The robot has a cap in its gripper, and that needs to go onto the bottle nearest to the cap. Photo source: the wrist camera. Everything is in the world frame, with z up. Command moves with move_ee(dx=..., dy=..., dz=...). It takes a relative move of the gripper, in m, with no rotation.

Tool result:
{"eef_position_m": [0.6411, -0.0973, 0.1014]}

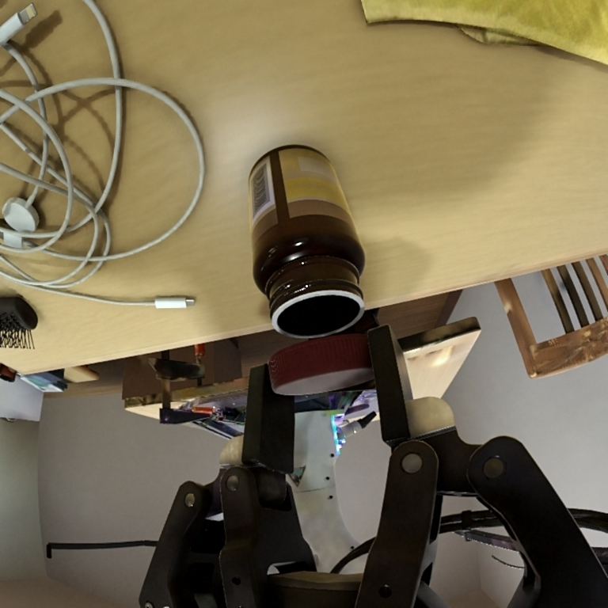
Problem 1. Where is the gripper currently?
[0.6411, -0.0973, 0.1014]
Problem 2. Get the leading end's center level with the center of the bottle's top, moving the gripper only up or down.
move_ee(dx=0.0000, dy=0.0000, dz=-0.0137)
